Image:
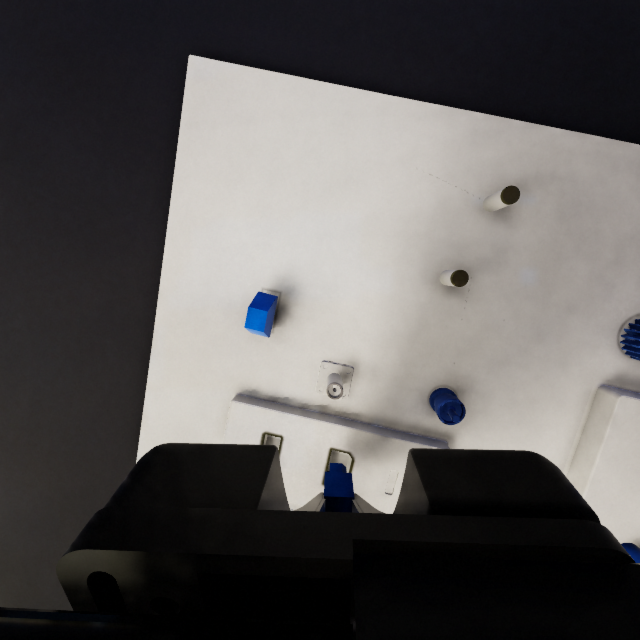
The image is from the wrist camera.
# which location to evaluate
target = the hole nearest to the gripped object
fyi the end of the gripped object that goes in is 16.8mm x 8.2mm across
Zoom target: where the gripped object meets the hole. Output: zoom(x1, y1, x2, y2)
zoom(270, 400, 400, 530)
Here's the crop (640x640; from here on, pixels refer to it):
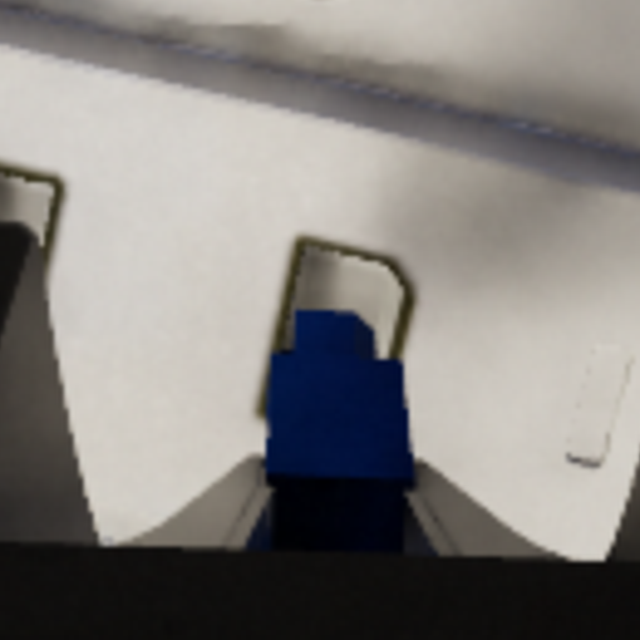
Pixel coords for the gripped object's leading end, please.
[334, 388]
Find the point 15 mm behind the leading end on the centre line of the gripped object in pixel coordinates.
[335, 498]
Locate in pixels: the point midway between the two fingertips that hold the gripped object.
[328, 499]
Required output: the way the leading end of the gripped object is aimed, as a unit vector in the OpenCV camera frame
[0.04, -0.16, 0.99]
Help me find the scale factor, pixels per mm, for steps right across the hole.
9.4
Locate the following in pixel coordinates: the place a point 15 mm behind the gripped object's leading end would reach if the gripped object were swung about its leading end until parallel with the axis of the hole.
[332, 496]
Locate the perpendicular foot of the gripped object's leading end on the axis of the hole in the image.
[337, 432]
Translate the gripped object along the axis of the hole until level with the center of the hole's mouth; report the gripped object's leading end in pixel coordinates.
[335, 301]
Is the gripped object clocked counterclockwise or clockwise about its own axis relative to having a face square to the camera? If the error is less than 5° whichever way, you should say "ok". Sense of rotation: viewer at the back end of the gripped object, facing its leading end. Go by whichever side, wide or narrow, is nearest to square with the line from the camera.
ok
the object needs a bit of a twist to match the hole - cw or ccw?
cw
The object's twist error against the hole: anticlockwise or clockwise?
The twist error is anticlockwise.
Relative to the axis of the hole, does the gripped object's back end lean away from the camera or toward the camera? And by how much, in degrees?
0°
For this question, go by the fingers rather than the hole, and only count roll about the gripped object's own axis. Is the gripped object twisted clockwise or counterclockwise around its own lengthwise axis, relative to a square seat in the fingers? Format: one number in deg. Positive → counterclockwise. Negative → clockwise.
0
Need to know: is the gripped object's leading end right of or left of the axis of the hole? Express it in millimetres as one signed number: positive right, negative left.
0
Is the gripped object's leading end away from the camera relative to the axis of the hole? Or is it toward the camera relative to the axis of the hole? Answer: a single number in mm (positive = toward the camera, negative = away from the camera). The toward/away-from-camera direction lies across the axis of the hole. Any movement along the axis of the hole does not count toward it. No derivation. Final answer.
5
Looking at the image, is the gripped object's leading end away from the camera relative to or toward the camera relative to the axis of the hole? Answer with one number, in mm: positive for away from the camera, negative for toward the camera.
-5
